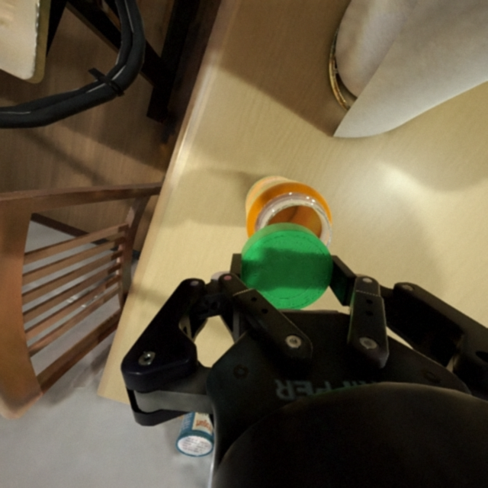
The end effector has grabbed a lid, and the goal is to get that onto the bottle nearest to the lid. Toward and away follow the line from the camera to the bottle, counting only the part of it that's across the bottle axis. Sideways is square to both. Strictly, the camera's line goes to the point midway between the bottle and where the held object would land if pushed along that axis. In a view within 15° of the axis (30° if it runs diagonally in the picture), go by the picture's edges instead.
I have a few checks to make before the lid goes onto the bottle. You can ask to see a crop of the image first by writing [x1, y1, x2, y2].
[190, 160, 360, 330]
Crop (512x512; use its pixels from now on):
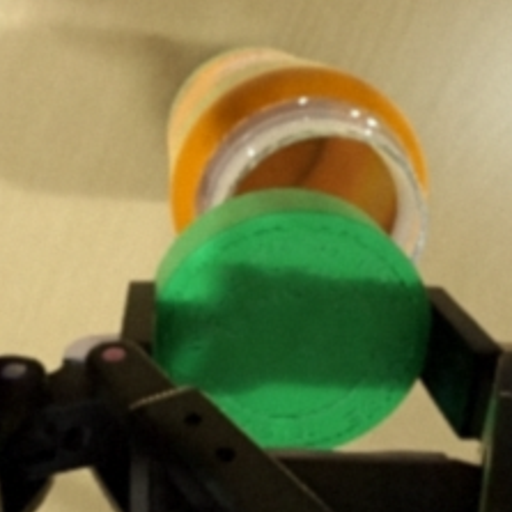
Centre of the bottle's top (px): (321, 234)
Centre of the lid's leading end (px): (276, 312)
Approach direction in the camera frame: [0.00, -0.35, 0.94]
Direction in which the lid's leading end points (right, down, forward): [0.00, -0.37, 0.93]
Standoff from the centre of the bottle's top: 18.3 mm
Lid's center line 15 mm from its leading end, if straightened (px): (286, 338)
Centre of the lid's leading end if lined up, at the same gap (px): (337, 257)
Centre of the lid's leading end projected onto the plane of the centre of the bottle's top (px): (266, 285)
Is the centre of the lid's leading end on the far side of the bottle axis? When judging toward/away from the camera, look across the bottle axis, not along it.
Yes
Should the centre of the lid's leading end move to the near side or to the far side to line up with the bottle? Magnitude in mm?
Near side, 6.4 mm
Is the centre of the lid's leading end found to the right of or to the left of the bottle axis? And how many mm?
Left, 21.1 mm
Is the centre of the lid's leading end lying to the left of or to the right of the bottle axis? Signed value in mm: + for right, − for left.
-21.1
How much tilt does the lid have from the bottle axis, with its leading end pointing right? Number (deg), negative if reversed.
0
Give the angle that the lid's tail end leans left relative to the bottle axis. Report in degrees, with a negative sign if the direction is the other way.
0
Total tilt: 1°
